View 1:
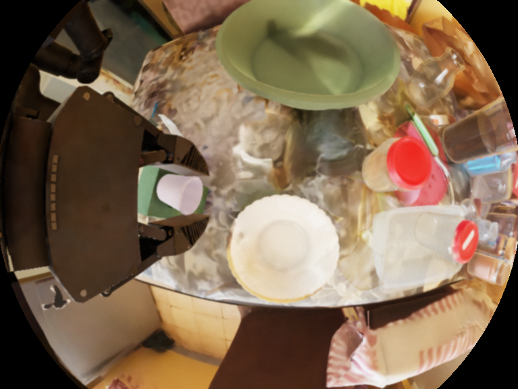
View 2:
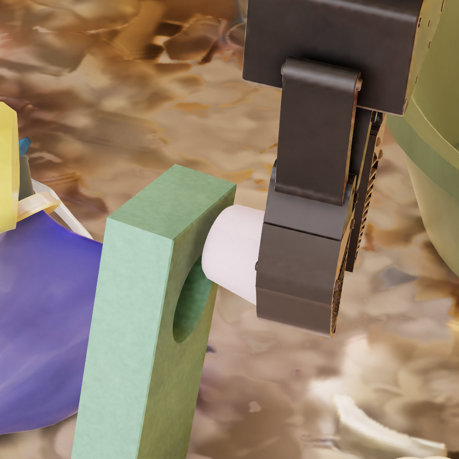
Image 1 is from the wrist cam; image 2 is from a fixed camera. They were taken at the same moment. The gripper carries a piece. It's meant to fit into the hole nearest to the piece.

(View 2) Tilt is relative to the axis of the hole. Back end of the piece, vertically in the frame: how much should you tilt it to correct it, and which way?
3°, up
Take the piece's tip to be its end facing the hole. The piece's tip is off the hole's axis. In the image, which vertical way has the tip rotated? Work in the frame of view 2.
Up
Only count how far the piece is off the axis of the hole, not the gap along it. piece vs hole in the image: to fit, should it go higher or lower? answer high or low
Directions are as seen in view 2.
low
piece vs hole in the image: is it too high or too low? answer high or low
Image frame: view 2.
high
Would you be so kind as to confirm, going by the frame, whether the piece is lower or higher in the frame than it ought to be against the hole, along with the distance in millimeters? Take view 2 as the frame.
Higher, 24 mm
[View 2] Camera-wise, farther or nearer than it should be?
Nearer
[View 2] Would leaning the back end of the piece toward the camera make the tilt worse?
Yes
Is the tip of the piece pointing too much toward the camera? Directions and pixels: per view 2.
No
